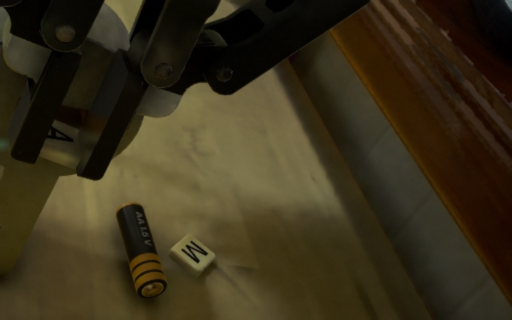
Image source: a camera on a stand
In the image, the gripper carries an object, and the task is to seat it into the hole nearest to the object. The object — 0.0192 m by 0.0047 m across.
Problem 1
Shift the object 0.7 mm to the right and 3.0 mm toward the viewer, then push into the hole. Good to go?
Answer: Not yet. Tilt the object's back end 6.1 deg away from the viewer, pivoting on its leading end. Roll it 11.1 deg anticlockwise, as seen from its back end. Then make that move, and slide it straight in.
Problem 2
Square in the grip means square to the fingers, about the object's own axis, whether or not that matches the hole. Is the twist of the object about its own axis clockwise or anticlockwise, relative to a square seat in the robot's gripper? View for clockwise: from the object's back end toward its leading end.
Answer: Clockwise
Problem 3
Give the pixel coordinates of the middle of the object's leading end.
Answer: x=54, y=124
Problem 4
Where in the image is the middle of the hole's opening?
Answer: x=55, y=111
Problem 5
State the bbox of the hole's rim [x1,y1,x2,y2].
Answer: [22, 98, 87, 124]
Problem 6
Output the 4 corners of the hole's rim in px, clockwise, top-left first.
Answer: x=26, y=98, x=87, y=111, x=81, y=124, x=22, y=111
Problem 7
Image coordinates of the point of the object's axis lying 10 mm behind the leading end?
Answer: x=55, y=140
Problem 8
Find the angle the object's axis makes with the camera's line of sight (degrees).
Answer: 31.8 deg
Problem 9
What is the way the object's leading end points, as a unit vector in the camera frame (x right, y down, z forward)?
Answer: [-0.29, -0.57, 0.77]
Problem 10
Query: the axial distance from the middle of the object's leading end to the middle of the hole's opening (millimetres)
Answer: 3.1 mm
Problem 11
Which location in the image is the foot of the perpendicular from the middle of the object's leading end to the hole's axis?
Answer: x=55, y=117
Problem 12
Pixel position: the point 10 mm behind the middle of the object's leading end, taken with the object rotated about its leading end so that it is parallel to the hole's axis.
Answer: x=55, y=143
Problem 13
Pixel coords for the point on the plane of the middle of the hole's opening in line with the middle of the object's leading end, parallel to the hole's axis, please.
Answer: x=53, y=118
